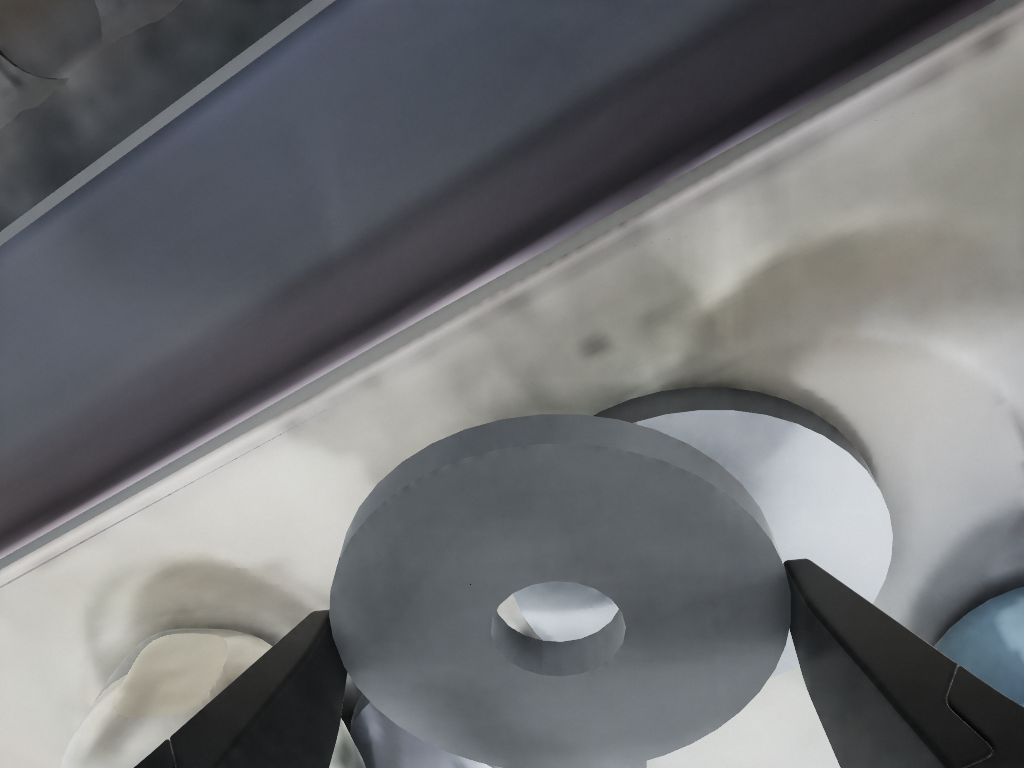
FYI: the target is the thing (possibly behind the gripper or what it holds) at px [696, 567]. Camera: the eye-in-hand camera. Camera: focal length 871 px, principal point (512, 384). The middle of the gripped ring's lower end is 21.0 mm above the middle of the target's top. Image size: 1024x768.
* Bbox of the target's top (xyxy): [509, 410, 893, 692]

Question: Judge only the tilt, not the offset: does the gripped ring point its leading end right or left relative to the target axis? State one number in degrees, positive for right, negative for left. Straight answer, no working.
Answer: -0.7
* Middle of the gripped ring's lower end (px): (557, 596)
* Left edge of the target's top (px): (508, 583)

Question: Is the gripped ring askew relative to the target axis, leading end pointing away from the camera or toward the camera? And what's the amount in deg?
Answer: Away, 0.5°
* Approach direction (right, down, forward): [0.04, -0.53, 0.85]
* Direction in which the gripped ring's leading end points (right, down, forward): [0.03, -0.52, 0.85]
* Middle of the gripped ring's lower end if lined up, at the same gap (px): (713, 651)

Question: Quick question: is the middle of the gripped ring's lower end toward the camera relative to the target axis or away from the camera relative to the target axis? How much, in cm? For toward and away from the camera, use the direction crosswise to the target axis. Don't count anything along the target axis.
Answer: Toward, 1.65 cm

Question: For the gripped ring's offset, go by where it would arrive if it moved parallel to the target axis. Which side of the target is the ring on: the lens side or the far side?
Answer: the lens side
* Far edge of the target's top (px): (703, 692)
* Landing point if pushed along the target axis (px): (556, 515)

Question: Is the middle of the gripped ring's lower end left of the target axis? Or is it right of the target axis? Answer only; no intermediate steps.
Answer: Left

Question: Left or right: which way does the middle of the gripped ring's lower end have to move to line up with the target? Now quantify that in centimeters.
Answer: Right, 2.56 cm
